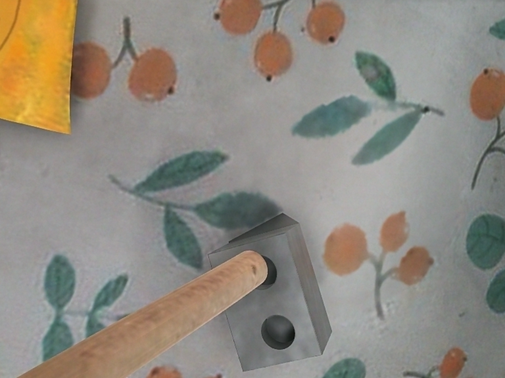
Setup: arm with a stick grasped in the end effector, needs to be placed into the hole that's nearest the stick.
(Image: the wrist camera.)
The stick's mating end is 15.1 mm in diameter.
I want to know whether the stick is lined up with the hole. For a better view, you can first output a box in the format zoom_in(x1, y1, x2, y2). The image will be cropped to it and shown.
zoom_in(160, 210, 290, 340)
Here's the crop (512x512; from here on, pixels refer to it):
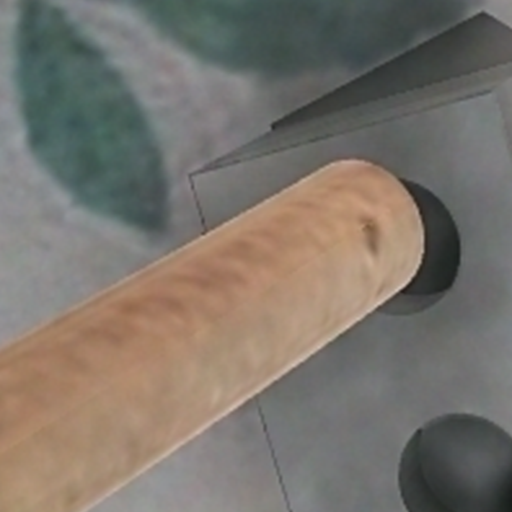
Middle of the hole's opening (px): [394, 246]
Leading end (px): [363, 227]
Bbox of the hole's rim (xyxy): [328, 178, 460, 315]
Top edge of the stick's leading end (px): [360, 157]
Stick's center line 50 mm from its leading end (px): [105, 393]
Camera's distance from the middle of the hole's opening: 26.6 cm
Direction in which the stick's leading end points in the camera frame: [0.44, -0.17, 0.88]
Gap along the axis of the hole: 18 mm
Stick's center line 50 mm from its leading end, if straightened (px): [211, 342]
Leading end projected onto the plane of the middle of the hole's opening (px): [404, 196]

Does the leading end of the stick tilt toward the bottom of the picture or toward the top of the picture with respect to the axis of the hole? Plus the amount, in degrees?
Up, 6°

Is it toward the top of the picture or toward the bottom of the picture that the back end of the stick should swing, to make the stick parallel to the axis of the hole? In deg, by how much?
Up, 6°

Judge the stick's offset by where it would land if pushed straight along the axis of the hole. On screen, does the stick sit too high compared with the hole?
Yes

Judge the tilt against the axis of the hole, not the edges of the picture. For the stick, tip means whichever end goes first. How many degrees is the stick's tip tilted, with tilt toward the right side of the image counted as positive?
12°
